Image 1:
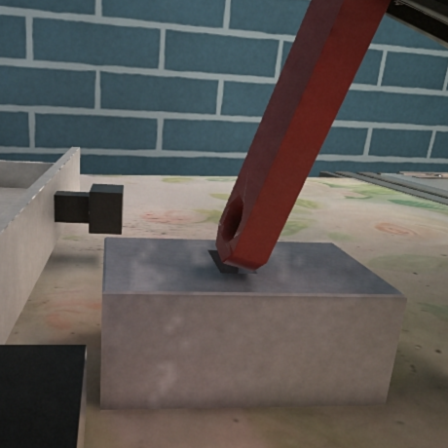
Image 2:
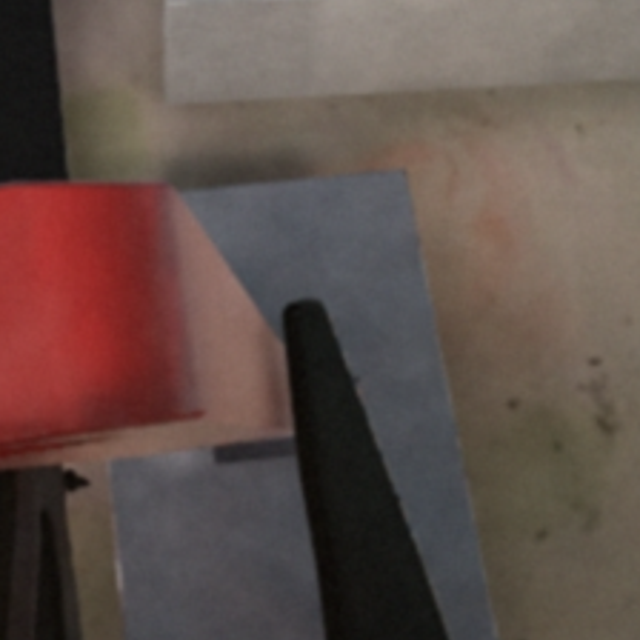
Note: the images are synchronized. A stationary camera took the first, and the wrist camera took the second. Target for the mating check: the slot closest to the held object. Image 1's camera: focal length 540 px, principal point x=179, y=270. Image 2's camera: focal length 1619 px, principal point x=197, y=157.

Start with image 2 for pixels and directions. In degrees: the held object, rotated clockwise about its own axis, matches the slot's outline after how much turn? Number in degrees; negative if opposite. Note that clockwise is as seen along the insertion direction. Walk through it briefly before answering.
Across its leading end, its midline runs from x=219, y=374 to x=230, y=443
Matched to the slot, that would run from x=220, y=374 to x=229, y=443
So it's rolled about 1° anticlockwise
Answer: 1
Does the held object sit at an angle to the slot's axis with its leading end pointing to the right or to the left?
right
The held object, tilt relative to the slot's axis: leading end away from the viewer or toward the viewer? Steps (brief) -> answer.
Leading end at x=224, y=408
50 mm back along its center line: x=188, y=400
If it were straight, that would be at x=244, y=261
The difference has a component of 139.2 px toward the viewer
At about 9.33 px/mm, that's 139.2 / 9.33 = 14.9 mm
Its back end leans asin(14.9 / 50) = 17° that way, so its leading end points away from the viewer
Answer: away
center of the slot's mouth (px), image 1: x=231, y=261
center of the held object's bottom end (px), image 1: x=233, y=258
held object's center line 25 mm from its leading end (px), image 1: x=273, y=169
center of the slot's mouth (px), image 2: x=288, y=419
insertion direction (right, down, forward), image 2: [-0.02, 0.44, 0.90]
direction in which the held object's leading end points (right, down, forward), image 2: [0.09, 0.17, 0.98]
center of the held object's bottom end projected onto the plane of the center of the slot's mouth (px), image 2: x=223, y=416
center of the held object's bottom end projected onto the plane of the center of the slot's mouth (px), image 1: x=232, y=270
